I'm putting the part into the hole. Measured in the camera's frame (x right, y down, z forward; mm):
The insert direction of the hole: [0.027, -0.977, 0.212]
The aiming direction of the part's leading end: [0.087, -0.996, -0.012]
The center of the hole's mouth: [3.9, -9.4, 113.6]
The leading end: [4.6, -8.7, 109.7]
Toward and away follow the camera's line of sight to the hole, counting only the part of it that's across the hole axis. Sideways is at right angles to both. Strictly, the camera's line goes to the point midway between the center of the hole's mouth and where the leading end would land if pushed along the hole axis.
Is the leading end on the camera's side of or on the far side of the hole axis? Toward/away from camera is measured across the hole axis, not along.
camera's side
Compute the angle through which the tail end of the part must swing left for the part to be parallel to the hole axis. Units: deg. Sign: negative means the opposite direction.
-4
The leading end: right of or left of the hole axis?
right
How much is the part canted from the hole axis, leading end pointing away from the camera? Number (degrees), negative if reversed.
-13
